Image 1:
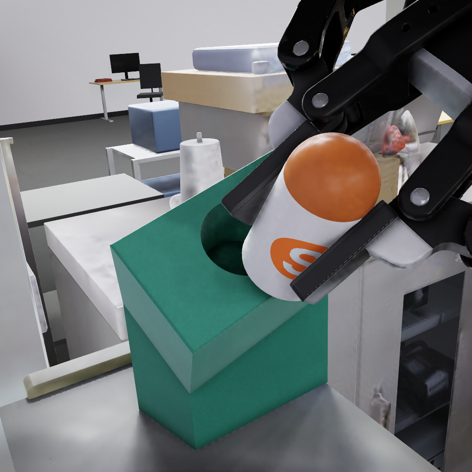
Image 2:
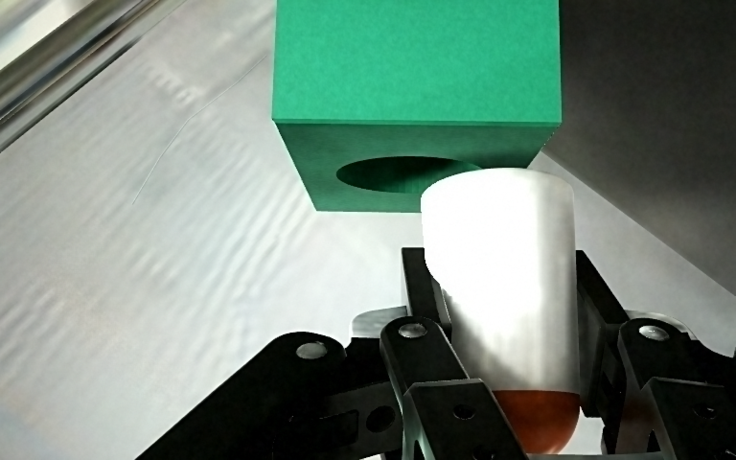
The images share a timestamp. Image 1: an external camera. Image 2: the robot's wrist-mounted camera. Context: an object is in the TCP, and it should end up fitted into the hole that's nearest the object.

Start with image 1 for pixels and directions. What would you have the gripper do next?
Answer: Swing the object's back end 6° left and 6° toward the camera, pivoting on its leading end. Move the object 17.4 mm left and 8.8 mm away from the camera. Then push it straight in.
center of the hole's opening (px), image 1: (245, 235)
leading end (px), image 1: (286, 260)
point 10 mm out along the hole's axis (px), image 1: (248, 221)
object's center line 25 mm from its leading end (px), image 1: (308, 221)
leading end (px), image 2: (495, 195)
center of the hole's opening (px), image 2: (411, 176)
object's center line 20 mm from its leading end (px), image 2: (500, 280)
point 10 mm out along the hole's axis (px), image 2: (410, 218)
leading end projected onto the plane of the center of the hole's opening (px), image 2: (495, 174)
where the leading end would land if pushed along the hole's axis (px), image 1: (283, 266)
